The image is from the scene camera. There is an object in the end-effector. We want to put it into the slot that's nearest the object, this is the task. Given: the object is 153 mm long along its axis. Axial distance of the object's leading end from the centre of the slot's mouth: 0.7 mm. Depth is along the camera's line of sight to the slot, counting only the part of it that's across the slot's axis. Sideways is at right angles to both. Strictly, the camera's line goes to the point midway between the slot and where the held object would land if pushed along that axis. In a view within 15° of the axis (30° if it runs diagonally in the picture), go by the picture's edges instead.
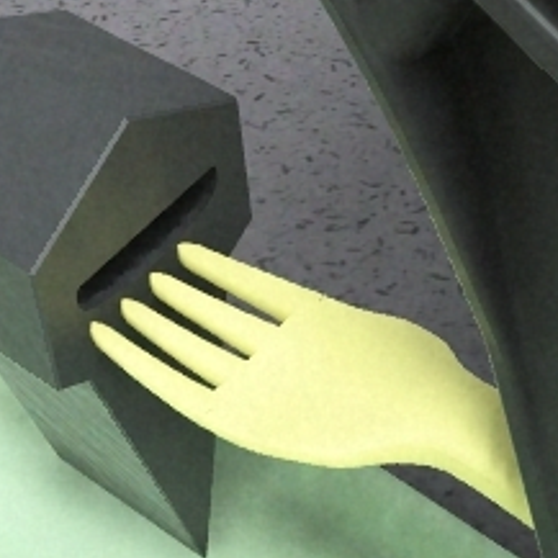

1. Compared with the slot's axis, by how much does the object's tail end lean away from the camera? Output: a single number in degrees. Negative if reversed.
0
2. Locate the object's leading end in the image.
(137,290)
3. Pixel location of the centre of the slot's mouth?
(150,244)
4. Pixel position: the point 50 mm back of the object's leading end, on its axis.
(433,469)
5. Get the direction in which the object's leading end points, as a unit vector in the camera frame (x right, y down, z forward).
[-0.72, -0.40, 0.57]
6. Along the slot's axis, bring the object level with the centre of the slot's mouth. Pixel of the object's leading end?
(134,288)
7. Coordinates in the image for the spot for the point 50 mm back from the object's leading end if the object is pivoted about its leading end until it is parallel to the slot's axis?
(431,470)
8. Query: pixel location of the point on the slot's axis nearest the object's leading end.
(154,246)
